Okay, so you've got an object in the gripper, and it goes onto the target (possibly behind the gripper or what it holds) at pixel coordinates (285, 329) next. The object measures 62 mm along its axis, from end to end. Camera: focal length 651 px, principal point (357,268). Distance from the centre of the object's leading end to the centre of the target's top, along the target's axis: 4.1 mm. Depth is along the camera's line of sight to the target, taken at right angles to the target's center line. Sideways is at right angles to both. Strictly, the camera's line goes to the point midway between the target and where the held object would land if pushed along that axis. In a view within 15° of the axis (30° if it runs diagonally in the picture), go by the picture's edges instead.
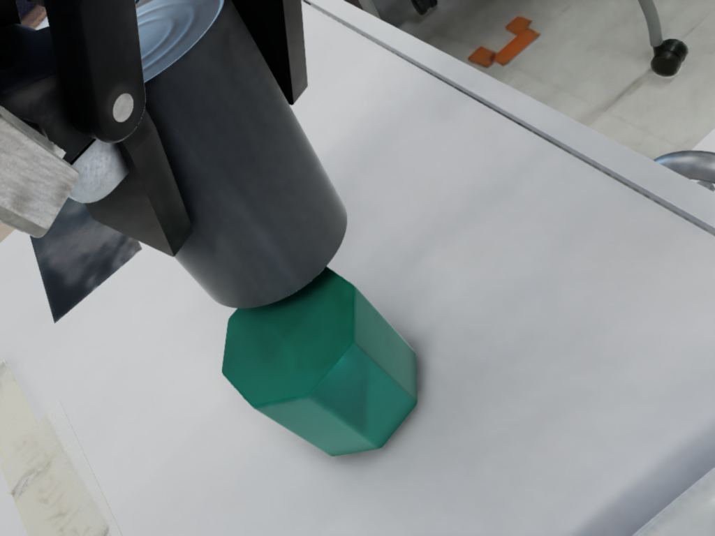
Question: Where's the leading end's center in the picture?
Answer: (274,245)
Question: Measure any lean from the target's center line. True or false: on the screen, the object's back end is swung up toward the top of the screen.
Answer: True
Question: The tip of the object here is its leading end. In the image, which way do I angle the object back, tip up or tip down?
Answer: Tip up
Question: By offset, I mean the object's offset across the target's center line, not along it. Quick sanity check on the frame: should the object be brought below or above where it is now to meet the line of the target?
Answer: Below
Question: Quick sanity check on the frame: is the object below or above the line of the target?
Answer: Above
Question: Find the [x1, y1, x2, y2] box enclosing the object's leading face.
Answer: [204, 188, 348, 310]
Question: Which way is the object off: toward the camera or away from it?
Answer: Away from the camera, 20.0 mm.
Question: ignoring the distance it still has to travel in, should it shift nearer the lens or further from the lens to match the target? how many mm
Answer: nearer the lens, 20.0 mm
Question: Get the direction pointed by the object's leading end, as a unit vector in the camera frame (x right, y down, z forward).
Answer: [0.38, 0.63, 0.68]
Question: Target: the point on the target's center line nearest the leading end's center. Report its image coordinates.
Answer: (277,322)
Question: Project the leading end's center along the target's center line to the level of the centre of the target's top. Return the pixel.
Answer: (282,253)
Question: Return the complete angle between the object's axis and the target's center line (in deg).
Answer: 9
